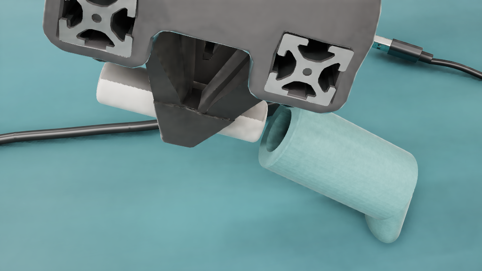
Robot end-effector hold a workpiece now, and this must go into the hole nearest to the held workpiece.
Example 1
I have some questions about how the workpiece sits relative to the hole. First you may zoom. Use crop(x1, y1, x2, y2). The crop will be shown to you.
crop(110, 0, 360, 250)
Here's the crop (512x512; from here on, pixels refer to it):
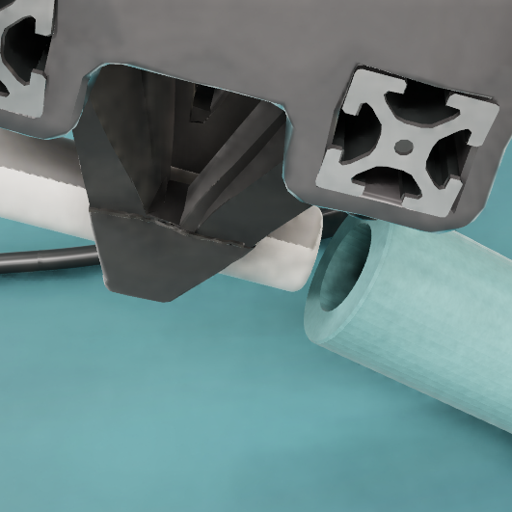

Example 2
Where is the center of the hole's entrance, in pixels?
[344, 266]

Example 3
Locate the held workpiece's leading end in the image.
[311, 250]

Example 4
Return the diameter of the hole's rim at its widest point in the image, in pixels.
98 px

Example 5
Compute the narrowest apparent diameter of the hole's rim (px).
33 px

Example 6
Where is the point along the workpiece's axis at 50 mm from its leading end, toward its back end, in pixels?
[35, 176]

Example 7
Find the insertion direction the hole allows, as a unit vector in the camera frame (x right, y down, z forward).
[0.87, 0.41, 0.27]

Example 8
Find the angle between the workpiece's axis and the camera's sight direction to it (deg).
80 degrees

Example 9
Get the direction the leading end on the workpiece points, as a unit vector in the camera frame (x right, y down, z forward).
[0.96, 0.25, 0.14]

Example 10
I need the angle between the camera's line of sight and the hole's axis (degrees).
70 degrees

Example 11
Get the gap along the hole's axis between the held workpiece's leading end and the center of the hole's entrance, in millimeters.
6.9 mm

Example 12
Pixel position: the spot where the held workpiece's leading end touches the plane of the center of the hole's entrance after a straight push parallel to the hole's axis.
[344, 266]

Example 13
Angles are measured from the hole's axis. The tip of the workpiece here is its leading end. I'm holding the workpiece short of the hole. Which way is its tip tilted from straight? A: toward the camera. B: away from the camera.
A

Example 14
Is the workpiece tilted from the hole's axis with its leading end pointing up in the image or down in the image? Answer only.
Up

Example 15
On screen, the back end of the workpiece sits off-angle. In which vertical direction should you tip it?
Up
